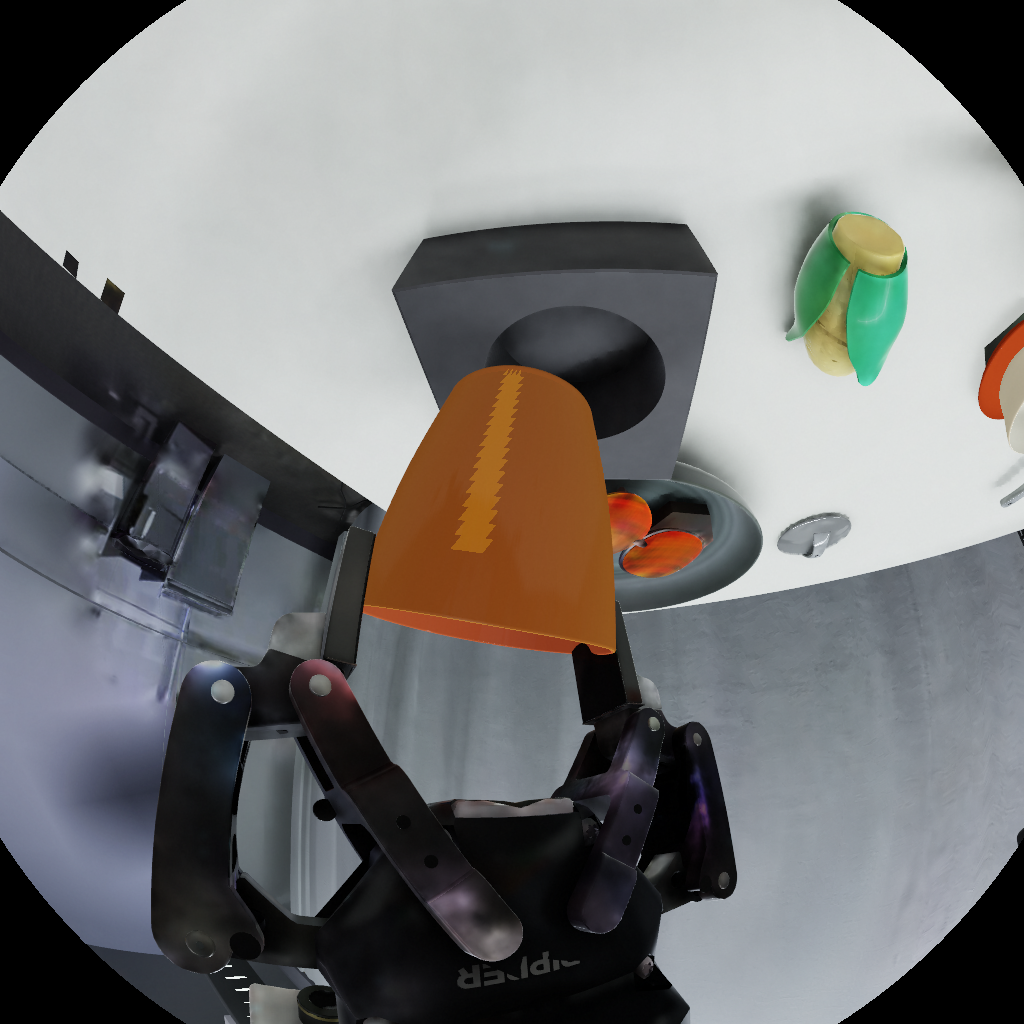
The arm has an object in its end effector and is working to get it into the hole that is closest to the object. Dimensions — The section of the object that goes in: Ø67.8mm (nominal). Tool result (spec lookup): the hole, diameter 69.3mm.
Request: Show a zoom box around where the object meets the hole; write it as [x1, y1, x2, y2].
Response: [250, 170, 850, 770]
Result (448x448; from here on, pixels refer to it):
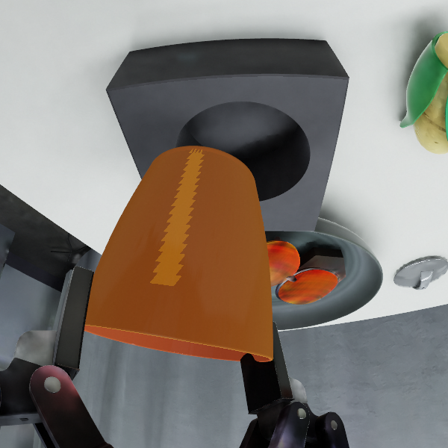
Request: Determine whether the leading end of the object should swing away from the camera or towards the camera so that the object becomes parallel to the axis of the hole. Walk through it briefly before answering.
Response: If it were straight, the object would be seen about 47° from end-on
It's seen about 55° from end-on
Its tail end leans 55 - 47 = 8° away from the camera, so its leading end points towards the camera
=> Away
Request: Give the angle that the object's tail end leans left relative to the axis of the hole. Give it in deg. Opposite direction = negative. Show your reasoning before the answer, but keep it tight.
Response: Leading end at (202, 179)
50 mm back along its center line: (184, 278)
If it were straight, that would be at (191, 272)
The difference has a component of 8.1 px left
At about 2.46 px/mm, that's 8.1 / 2.46 = 3.3 mm
Its tail end leans asin(3.3 / 50) = 4° that way, so its leading end points right
=> 4
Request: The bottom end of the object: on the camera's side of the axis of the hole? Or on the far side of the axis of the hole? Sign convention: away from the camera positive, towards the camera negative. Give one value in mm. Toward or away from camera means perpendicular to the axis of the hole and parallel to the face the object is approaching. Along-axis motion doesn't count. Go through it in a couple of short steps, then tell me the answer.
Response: Leading end at (202, 179), hole at (242, 159)
Gap along the axis ≈ 13.9 mm
Pushed straight in, it lands at (204, 160)
Its miss has a component of 3.1 px away from the camera
Scale that way ≈ 1.43 px/mm
Offset = 3.1 / 1.43 = 2.2 mm
=> 2.2
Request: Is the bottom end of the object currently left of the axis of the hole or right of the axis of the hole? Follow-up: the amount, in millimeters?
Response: Left, 19.3 mm
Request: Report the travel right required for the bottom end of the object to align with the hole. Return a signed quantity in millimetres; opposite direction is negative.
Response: 19.3
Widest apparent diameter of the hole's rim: 136 px
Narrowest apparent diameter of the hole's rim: 101 px
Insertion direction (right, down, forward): [0.09, -0.87, 0.49]
